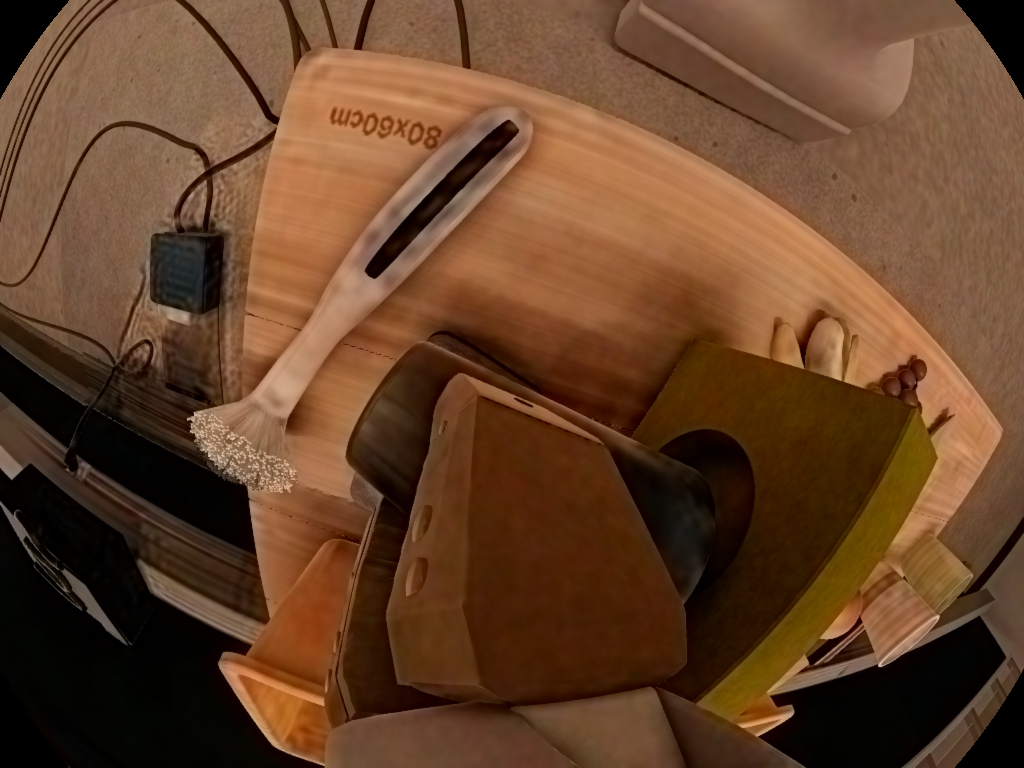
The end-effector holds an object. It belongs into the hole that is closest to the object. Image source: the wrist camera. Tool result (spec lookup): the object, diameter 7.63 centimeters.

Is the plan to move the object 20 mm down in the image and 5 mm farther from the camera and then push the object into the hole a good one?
Not yet. That move goes the wrong way. Swing the object's tail end 3.3 degrees down in the image and 7.1 degrees closer to the camera, pivoting on its leading end. Move the object 20 mm up in the image and 5 mm farther from the camera. Then guide it straight in.
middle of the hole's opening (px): [674, 513]
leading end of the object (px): [639, 553]
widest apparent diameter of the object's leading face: 200 px
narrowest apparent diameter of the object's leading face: 111 px
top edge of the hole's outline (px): [711, 427]
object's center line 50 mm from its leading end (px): [528, 492]
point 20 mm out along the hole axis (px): [640, 495]
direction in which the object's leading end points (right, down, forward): [0.84, 0.53, 0.10]
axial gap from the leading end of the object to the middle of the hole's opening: 12 mm
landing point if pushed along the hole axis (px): [659, 561]
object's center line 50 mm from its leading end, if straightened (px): [528, 504]
